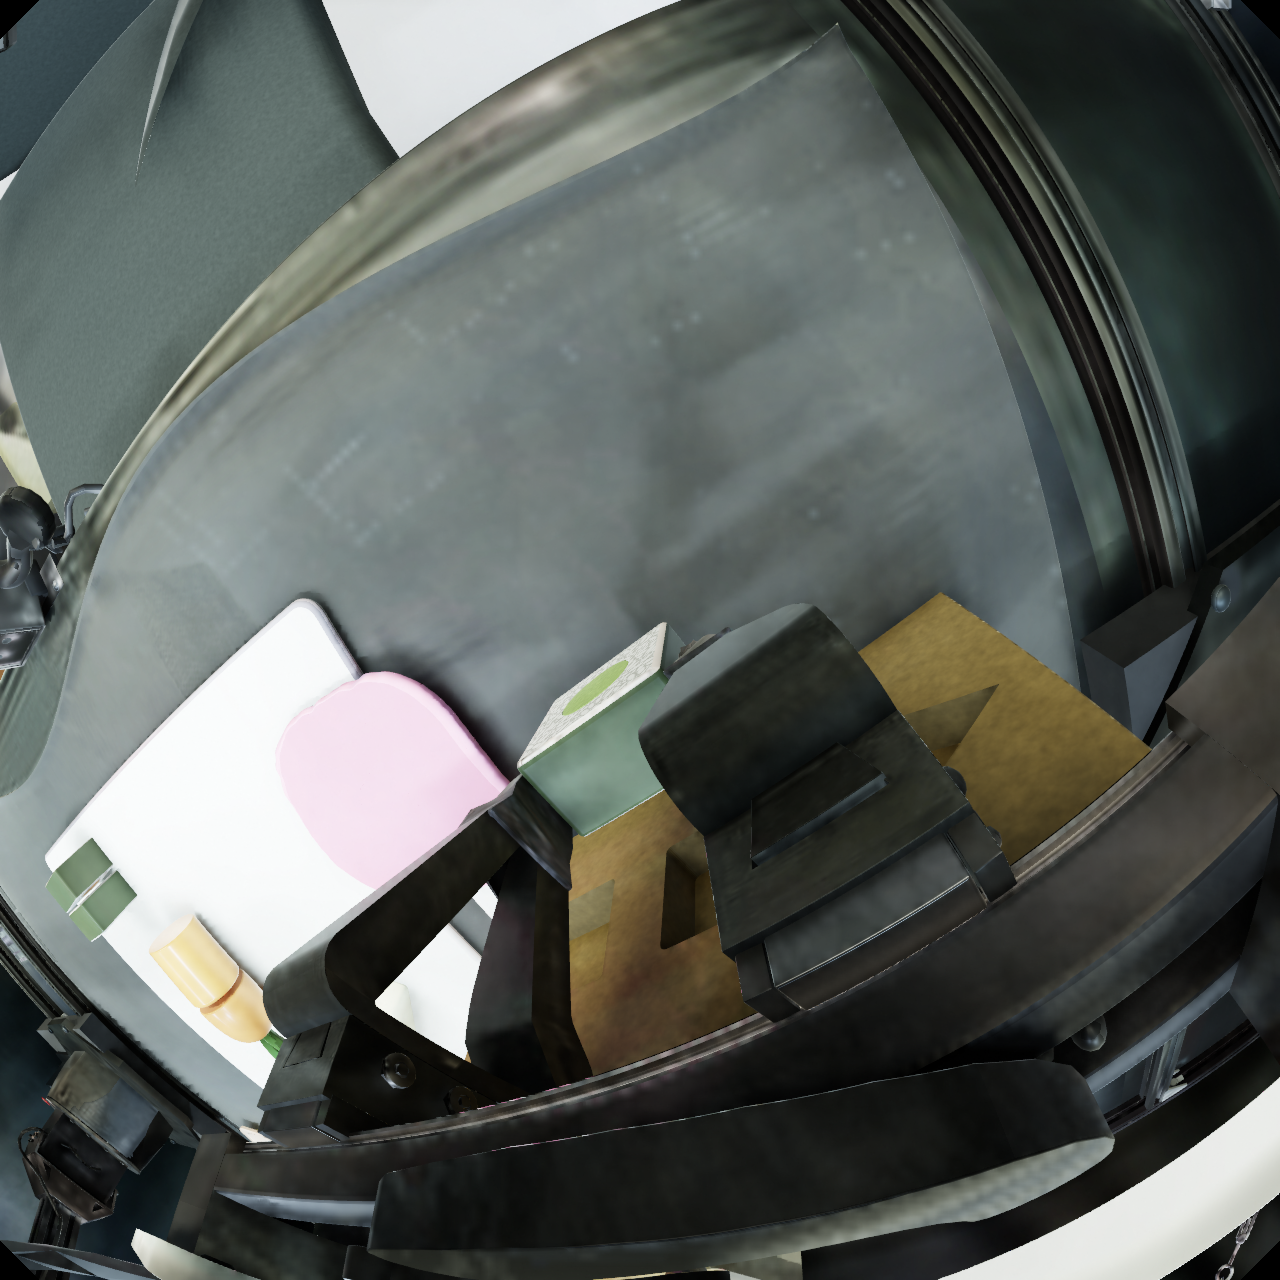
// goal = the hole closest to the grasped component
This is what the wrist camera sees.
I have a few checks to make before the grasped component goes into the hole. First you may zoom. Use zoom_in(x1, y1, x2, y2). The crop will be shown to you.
zoom_in(400, 590, 850, 1040)
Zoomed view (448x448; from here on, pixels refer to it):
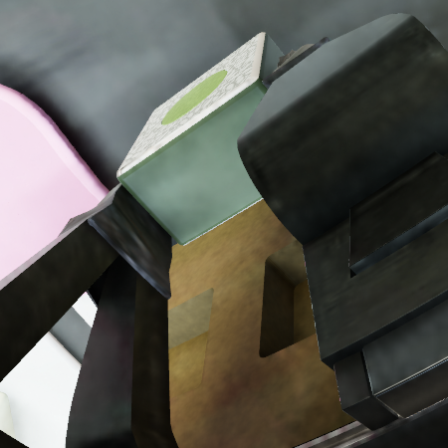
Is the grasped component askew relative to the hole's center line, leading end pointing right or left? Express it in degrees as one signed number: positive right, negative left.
0
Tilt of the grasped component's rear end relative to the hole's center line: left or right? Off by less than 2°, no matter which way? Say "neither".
neither
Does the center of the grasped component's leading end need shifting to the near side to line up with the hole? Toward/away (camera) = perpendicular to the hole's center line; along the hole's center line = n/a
Yes
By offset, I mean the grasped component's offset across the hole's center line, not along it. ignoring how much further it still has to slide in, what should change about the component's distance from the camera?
make it closer
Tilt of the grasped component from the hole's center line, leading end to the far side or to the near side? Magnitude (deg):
Far side, 1°
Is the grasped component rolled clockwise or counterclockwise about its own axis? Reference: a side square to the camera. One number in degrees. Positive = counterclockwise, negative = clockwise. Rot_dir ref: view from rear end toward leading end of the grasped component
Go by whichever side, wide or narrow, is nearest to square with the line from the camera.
-21
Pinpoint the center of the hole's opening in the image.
(325, 270)
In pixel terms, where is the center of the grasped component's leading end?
(252, 164)
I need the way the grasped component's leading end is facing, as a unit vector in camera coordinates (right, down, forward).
[0.61, 0.75, 0.23]
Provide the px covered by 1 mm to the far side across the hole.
2.3
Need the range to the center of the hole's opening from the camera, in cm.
14.8 cm
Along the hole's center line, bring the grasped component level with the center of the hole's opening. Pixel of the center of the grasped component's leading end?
(326, 246)
